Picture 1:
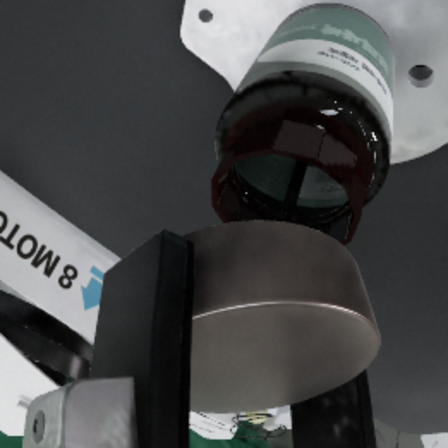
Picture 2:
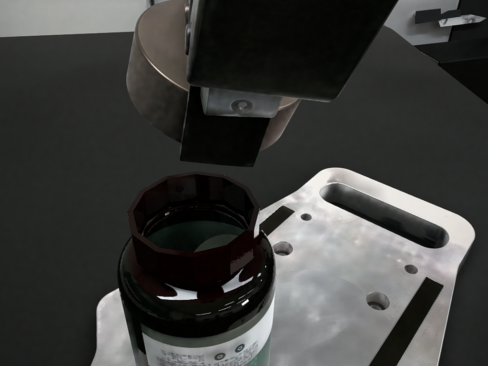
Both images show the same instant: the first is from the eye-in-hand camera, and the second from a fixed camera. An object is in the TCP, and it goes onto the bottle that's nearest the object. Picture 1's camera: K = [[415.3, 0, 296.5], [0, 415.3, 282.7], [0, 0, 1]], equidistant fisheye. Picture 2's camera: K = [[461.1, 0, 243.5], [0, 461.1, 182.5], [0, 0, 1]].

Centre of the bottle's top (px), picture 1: (283, 210)
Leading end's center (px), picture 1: (244, 302)
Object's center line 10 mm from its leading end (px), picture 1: (249, 340)
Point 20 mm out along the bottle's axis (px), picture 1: (267, 261)
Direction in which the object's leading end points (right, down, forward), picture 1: [-0.18, -0.81, 0.56]
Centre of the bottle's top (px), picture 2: (194, 209)
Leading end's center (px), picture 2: (209, 94)
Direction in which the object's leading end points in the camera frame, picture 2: [-0.33, 0.63, 0.70]
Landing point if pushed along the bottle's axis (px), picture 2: (213, 192)
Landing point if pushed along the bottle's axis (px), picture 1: (283, 182)

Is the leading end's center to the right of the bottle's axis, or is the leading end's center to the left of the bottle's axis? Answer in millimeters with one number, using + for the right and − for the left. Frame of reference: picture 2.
7.5

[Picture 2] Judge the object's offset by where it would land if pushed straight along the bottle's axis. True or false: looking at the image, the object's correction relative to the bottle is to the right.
False

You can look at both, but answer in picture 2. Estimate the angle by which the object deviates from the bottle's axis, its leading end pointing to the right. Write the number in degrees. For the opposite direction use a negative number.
-17

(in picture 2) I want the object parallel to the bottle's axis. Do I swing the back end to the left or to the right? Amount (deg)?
Left, 17°

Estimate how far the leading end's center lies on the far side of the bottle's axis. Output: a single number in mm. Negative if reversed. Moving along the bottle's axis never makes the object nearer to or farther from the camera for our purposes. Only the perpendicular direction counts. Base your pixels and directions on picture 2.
9.3

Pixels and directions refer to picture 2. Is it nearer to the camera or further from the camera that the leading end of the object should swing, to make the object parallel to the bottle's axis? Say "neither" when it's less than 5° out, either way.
Nearer

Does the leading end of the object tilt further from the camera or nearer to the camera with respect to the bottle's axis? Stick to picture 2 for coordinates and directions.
Further

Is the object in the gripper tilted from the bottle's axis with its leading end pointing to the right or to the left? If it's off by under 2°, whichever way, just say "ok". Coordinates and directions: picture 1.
Left

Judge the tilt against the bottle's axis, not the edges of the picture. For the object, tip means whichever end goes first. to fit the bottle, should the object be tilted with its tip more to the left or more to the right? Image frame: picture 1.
right

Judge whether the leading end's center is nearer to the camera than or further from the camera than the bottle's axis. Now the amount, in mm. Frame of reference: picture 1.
Nearer, 11.7 mm

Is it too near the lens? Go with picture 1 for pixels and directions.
Yes
